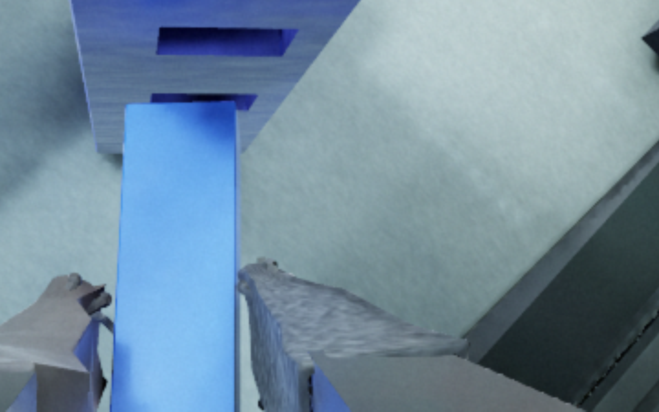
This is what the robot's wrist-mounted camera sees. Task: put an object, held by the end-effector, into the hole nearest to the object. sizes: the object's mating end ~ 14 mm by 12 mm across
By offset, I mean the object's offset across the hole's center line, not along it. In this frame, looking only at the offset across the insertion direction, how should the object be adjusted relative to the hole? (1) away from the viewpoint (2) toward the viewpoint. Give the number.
2
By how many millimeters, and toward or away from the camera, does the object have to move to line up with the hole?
3 mm toward the camera.
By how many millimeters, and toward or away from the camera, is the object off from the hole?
3 mm away from the camera.
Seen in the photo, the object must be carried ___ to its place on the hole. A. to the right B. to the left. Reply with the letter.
A
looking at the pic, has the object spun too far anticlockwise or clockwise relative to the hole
anticlockwise
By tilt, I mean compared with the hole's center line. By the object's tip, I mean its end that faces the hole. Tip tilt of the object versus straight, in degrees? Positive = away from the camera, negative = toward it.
+17°
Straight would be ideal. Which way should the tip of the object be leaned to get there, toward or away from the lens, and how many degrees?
Toward the lens, 17°
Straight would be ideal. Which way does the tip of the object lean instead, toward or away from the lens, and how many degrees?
Away from the lens, 17°
